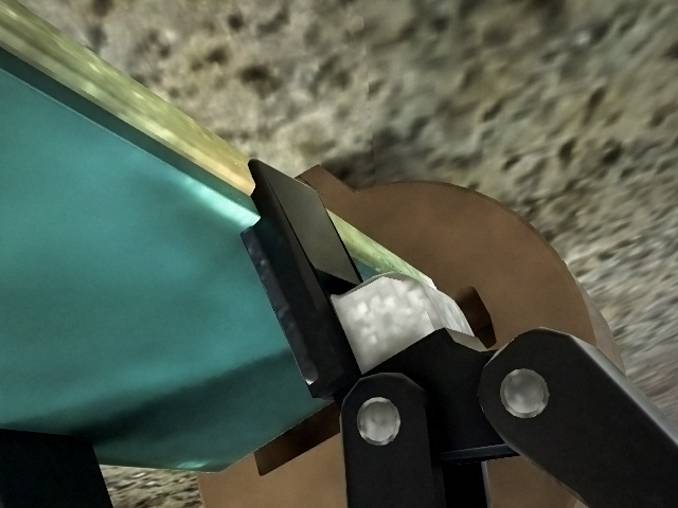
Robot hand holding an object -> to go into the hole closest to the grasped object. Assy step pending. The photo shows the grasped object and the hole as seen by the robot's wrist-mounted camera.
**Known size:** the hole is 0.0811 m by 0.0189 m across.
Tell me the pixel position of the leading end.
x=322, y=381
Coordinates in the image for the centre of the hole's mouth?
x=362, y=383
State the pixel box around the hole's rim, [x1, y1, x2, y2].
[246, 286, 495, 475]
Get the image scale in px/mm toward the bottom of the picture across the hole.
3.6
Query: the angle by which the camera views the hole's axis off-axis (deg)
32.3
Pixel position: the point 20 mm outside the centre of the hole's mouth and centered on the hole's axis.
x=324, y=366
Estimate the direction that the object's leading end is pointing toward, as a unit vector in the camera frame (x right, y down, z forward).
[0.53, 0.30, 0.79]
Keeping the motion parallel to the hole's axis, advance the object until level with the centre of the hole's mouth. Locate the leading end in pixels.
x=367, y=399
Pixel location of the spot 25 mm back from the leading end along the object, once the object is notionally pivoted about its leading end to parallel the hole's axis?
x=261, y=357
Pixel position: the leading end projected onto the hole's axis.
x=317, y=363
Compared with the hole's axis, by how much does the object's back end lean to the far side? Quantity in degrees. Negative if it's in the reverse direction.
-1.1
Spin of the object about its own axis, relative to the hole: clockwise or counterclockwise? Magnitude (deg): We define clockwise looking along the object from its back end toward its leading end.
1.3° counterclockwise
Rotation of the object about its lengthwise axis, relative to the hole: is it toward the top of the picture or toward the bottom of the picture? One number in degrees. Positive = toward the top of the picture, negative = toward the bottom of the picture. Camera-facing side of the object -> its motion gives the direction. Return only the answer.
+1.3
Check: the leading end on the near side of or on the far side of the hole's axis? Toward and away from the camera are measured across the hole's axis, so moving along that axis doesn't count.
near side
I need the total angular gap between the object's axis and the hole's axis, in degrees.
3.5
